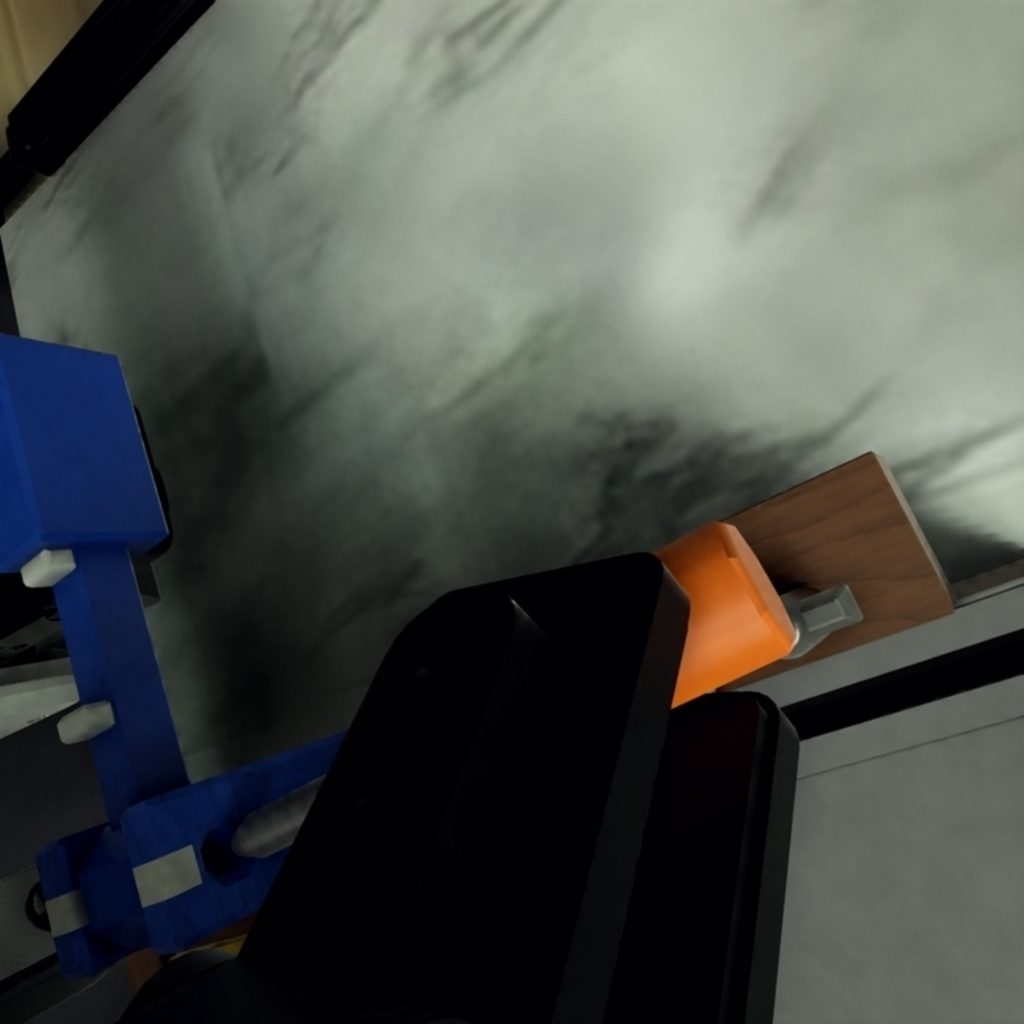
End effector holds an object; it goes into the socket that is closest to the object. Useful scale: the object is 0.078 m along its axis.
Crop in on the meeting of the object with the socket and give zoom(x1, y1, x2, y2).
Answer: zoom(160, 770, 340, 950)
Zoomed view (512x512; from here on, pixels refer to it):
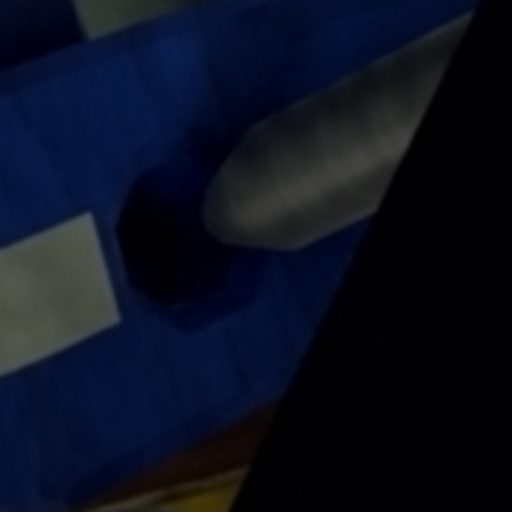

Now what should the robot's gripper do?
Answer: Tilt the object's back end 5 degrees toward the bottom of the picture and 7 degrees toward the viewer, pivoting on its leading end. Then push it straight in.
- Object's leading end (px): [222, 213]
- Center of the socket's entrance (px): [193, 225]
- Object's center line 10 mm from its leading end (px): [372, 138]
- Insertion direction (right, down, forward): [-0.78, 0.42, 0.47]
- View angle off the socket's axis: 36 degrees
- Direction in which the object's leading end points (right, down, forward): [-0.81, 0.49, 0.33]
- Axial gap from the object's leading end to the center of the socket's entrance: 1.9 mm
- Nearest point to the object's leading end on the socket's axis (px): [218, 216]
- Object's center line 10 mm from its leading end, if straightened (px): [356, 165]
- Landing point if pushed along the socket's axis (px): [197, 222]
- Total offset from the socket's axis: 0.3 mm
